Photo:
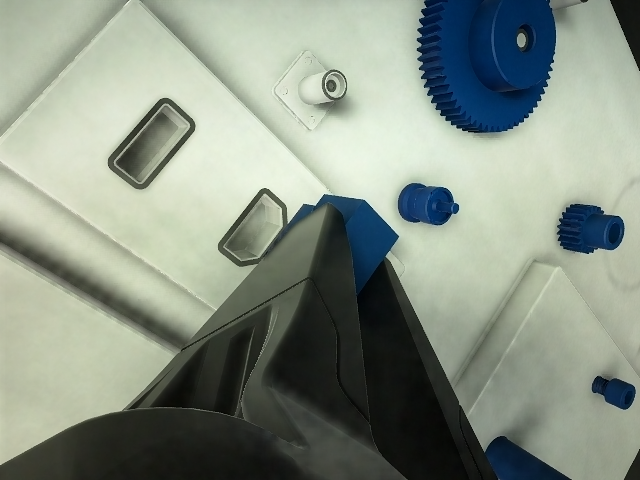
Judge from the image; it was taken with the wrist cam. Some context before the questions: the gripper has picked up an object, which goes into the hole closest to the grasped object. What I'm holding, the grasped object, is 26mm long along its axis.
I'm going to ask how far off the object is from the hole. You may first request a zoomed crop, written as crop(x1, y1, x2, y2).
crop(170, 150, 350, 330)
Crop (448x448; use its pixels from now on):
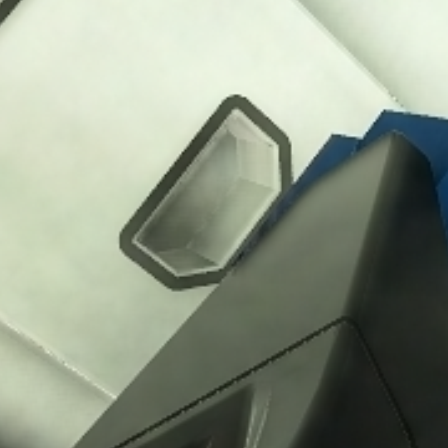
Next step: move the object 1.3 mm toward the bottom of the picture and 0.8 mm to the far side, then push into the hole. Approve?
Yes. It's already straight, so go ahead.
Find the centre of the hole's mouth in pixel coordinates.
(218, 201)
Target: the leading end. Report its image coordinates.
(310, 223)
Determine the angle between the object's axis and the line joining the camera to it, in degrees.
28°
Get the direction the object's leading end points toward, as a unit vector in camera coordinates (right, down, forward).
[-0.49, -0.15, 0.86]
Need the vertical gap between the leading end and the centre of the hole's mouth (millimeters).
24.6 mm
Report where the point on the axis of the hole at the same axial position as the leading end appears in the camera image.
(312, 238)
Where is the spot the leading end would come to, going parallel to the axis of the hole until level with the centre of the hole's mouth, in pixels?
(216, 189)
